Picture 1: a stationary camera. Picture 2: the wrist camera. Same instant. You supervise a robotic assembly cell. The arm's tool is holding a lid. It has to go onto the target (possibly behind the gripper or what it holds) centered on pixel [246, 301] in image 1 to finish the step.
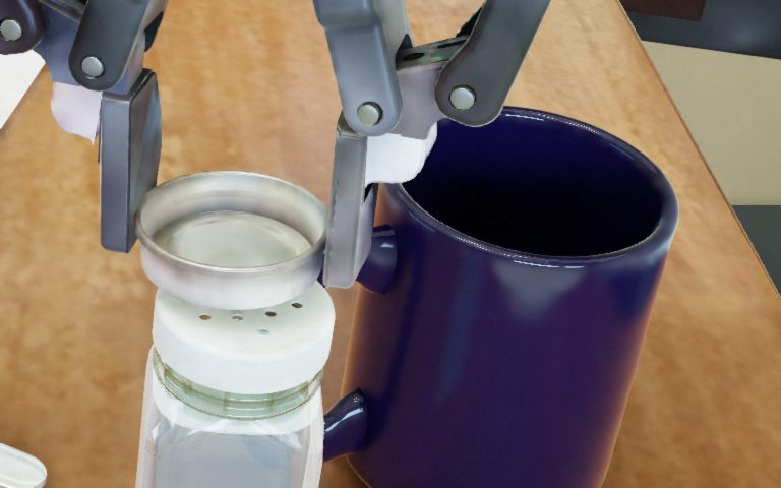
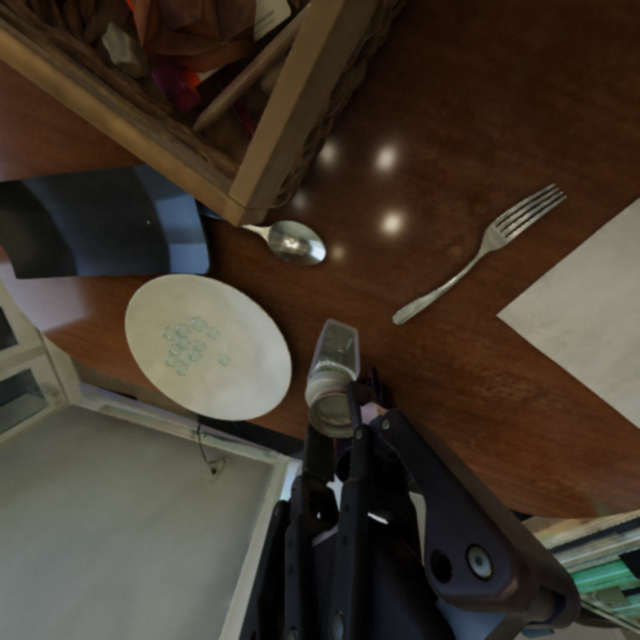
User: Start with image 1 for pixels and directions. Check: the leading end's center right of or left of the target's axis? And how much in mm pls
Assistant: Left, 4 mm

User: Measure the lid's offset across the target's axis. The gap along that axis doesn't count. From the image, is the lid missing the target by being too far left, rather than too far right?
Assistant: Yes
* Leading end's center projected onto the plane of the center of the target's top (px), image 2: [338, 399]
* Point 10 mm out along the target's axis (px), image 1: [250, 264]
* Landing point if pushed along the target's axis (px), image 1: [229, 283]

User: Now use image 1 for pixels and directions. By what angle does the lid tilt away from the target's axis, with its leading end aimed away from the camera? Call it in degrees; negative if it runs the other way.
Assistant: -2

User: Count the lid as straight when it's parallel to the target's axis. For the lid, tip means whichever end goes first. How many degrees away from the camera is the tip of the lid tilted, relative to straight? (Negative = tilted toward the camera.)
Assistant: -2°
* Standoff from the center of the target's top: 6 mm
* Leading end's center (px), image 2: [338, 405]

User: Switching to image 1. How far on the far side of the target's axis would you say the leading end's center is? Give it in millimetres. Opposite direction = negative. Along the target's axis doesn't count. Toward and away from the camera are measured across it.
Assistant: 6

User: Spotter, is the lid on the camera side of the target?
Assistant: No
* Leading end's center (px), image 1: [231, 260]
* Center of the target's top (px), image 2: [329, 399]
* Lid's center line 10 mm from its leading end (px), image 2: [338, 415]
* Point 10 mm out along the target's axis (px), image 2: [328, 409]

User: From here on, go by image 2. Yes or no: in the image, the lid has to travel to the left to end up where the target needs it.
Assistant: Yes

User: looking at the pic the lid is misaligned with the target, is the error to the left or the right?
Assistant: to the right

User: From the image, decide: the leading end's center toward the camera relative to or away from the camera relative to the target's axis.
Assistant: Toward

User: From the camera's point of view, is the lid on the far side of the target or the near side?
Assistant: The near side
